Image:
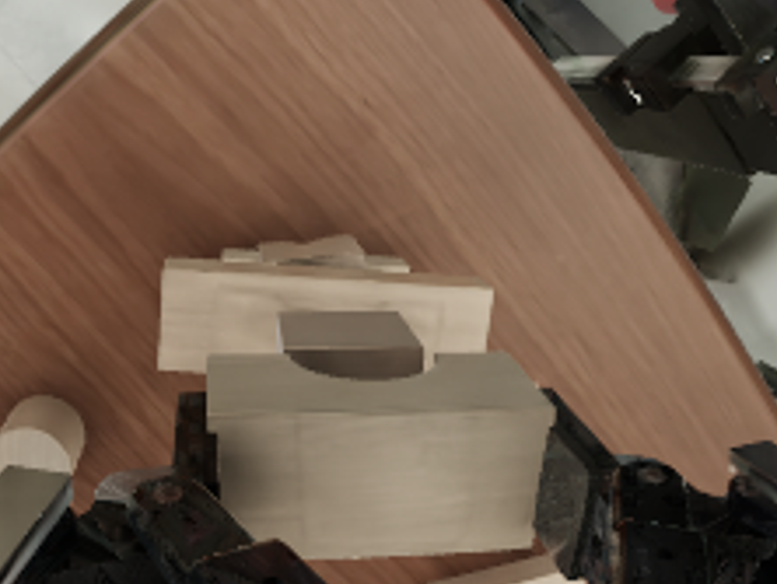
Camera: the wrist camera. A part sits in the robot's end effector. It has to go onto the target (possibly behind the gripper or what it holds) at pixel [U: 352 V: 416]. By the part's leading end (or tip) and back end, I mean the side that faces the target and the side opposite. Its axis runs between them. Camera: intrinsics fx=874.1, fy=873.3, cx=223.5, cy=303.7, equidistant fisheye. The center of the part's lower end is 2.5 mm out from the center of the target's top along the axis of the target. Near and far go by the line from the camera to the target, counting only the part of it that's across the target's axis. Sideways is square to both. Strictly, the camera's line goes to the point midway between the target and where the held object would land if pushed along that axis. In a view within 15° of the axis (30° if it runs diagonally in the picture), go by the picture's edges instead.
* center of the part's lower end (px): (357, 419)
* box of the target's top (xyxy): [280, 345, 426, 484]
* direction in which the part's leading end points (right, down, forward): [-0.02, -0.29, 0.96]
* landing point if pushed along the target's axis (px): (355, 414)
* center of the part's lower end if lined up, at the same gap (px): (354, 421)

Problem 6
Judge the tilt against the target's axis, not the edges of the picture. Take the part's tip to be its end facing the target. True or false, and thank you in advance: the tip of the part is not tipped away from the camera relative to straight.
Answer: True

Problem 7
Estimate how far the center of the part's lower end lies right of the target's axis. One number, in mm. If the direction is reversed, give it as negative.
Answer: 1

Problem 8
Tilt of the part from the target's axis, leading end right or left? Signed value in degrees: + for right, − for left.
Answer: -1
